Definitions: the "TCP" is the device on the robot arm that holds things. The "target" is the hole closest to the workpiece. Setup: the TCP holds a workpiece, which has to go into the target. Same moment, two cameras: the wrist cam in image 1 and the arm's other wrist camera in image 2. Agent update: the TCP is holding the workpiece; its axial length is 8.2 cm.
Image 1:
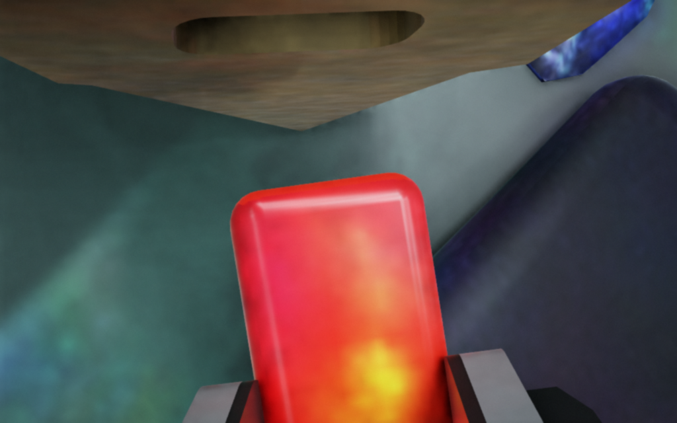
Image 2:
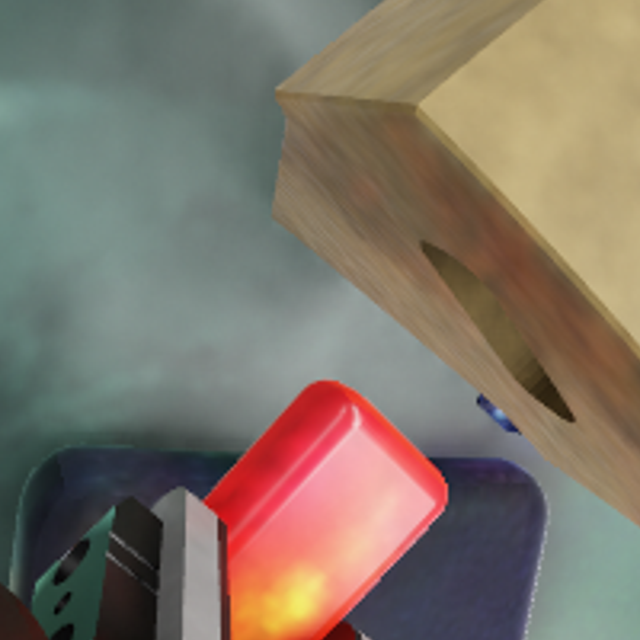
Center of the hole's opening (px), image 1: (295, 34)
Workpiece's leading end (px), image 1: (319, 181)
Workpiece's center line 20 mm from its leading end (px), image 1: (344, 336)
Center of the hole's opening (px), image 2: (499, 334)
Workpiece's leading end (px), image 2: (396, 429)
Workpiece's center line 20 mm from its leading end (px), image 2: (292, 543)
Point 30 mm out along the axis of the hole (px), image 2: (325, 494)
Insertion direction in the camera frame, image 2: [0.74, -0.67, -0.01]
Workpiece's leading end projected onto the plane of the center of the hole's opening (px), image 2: (495, 338)
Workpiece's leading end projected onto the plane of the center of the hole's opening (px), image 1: (312, 41)

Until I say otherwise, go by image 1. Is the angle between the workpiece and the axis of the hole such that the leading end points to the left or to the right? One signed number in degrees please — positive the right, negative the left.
-6

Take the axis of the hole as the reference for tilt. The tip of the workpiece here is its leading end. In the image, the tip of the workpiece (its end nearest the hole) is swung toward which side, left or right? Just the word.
left

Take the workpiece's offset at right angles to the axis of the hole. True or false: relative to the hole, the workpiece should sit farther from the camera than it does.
False

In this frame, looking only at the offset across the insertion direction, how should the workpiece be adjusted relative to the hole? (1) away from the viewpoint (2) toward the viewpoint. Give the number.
2

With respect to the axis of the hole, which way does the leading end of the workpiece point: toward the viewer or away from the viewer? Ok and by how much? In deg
1° away

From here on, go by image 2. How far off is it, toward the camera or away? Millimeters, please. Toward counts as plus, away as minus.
-3.8 mm

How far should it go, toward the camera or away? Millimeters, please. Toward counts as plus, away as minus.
+3.8 mm
